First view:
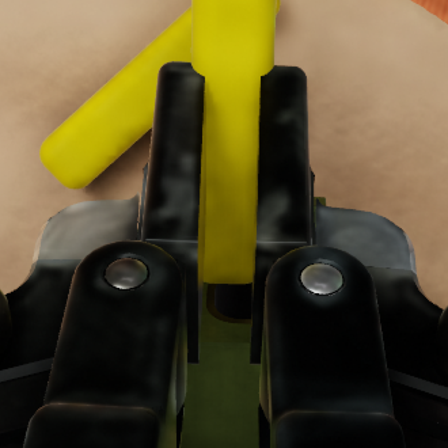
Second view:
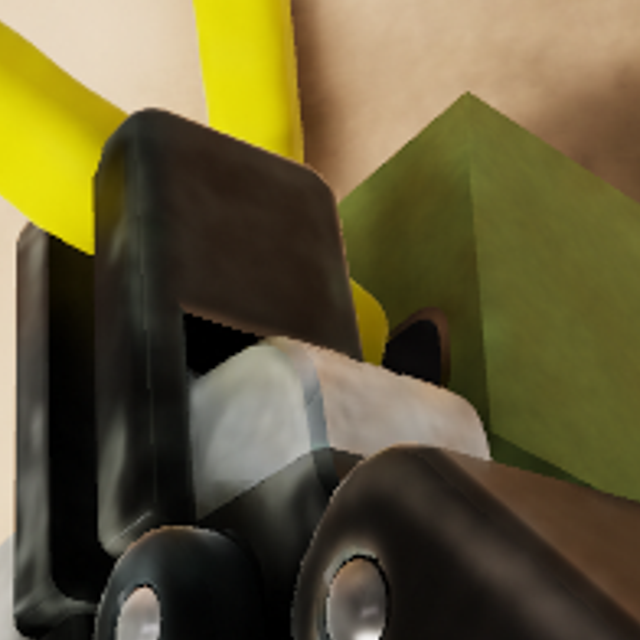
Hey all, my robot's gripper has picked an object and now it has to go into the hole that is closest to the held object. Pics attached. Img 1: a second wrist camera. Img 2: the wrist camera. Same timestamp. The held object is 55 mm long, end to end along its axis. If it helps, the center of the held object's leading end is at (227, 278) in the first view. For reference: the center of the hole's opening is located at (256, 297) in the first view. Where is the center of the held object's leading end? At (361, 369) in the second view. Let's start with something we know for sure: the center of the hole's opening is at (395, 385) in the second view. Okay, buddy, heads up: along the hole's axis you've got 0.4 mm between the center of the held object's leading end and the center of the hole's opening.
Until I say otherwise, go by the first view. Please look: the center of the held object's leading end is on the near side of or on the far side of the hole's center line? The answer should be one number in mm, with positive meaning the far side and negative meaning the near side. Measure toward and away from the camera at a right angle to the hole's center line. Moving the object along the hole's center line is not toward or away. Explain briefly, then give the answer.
The first view: leading end at (227, 278), hole at (256, 297)
The second view: leading end at (361, 369), hole at (395, 385)
Let g be the gap along the axis, d the offset away from the first view's camera, and s the offset to the right in the first view
s ≈ -4.3 mm
In the first view it looks 2.6 mm out along the axis: 0.83 g + 0.56 d + 0.01 s = 2.6
In the second view it looks 0.2 mm across the axis (down is positive): -0.7 d - 0.71 s = 0.2
Solving: g = 0.4 mm, d = 4.1 mm
Final answer: +4.1
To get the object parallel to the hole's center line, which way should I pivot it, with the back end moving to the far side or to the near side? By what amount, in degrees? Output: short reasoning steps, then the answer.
If it were straight, the object would be seen about 57° from end-on
It's seen about 67° from end-on
Its back end leans 67 - 57 = 10° to the far side, so its leading end points to the near side
Final answer: near side, 10°
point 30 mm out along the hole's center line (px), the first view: (263, 109)
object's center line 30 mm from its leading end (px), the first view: (232, 79)
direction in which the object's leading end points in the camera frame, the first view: [-0.04, 0.95, 0.32]
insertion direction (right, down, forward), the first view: [-0.04, 0.87, 0.48]
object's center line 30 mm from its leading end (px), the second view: (100, 182)
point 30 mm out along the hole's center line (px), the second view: (109, 234)
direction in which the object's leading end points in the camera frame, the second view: [0.77, 0.59, 0.24]
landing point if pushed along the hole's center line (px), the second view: (364, 371)
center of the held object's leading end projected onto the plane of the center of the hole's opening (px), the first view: (227, 280)
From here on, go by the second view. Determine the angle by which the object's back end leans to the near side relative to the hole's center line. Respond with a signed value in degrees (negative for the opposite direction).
-7
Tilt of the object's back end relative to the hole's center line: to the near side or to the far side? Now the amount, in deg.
far side, 7°
